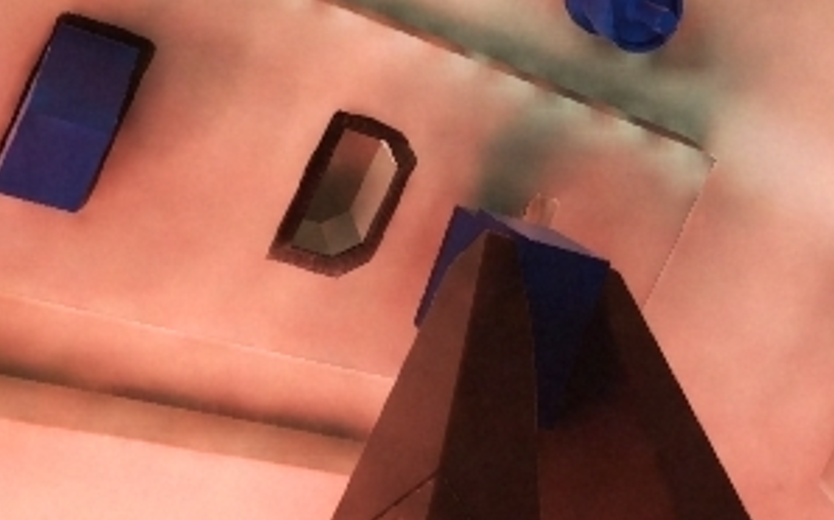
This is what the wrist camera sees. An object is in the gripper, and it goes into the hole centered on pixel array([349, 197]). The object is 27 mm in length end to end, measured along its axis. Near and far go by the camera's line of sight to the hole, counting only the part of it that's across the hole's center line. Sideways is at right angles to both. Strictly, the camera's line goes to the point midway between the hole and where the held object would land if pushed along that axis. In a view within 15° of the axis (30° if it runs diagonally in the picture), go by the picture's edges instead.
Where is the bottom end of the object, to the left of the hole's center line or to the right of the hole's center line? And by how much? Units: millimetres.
right, 9.0 mm
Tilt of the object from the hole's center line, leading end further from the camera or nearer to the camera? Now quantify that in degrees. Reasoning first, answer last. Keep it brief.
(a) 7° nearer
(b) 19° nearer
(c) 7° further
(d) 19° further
Leading end at (461, 271)
20 mm back along its center line: (518, 316)
If it were straight, that would be at (505, 345)
The difference has a component of 16.4 px nearer to the camera
At about 6.63 px/mm, that's 16.4 / 6.63 = 2.5 mm
Its tail end leans asin(2.5 / 20) = 7° that way, so its leading end points further from the camera
=> c
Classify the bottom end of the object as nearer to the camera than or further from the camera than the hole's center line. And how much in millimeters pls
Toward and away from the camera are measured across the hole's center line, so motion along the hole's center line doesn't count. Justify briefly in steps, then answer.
Leading end at (461, 271), hole at (349, 197)
Gap along the axis ≈ 5.3 mm
Pushed straight in, it lands at (451, 254)
Its miss has a component of 98.9 px further from the camera
Scale that way ≈ 6.13 px/mm
Offset = 98.9 / 6.13 = 16.1 mm
=> further, 16.1 mm
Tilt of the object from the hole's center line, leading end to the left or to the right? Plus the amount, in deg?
left, 9°
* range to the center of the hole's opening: 14.3 cm
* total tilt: 11°
